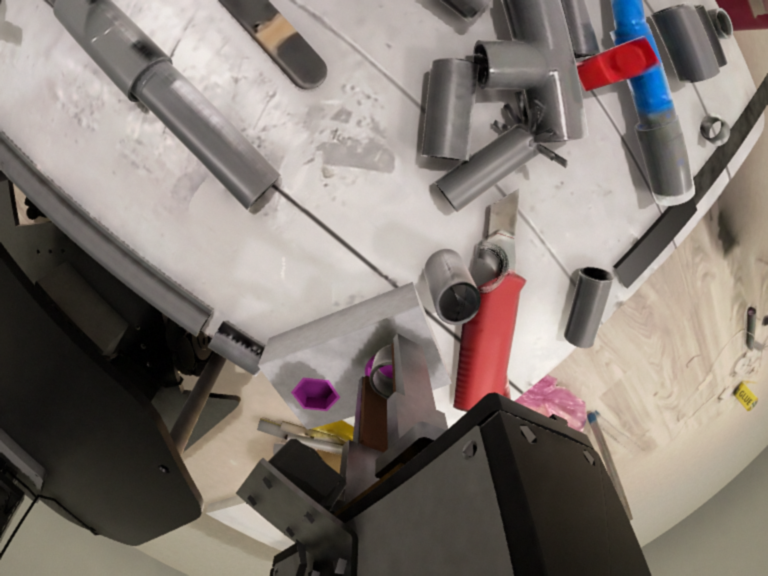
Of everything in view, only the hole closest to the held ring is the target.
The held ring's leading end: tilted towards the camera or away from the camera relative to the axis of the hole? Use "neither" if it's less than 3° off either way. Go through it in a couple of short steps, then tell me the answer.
Leading end at x=396, y=363
10 mm back along its center line: x=394, y=373
If it were straight, that would be at x=398, y=374
The difference has a component of 1.1 px towards the camera
At about 1.42 px/mm, that's 1.1 / 1.42 = 0.8 mm
Its back end leans asin(0.8 / 10) = 5° that way, so its leading end points away from the camera
Answer: away
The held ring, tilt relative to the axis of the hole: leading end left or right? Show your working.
Leading end at x=396, y=363
10 mm back along its center line: x=394, y=373
If it were straight, that would be at x=398, y=374
The difference has a component of 3.8 px left
At about 1.86 px/mm, that's 3.8 / 1.86 = 2.0 mm
Its back end leans asin(2.0 / 10) = 12° that way, so its leading end points right
Answer: right
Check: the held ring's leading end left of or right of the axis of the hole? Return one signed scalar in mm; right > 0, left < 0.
3.7
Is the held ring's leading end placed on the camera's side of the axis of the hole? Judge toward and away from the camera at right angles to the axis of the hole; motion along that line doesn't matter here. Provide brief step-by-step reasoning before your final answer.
Leading end at x=396, y=363, hole at x=391, y=369
Gap along the axis ≈ 12.6 mm
Pushed straight in, it lands at x=395, y=350
Its miss has a component of 19.0 px towards the camera
Scale that way ≈ 1.32 px/mm
Offset = 19.0 / 1.32 = 14.4 mm
Answer: yes
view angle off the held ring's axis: 35°
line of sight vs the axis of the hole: 39°
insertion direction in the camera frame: [-0.05, -0.43, 0.90]
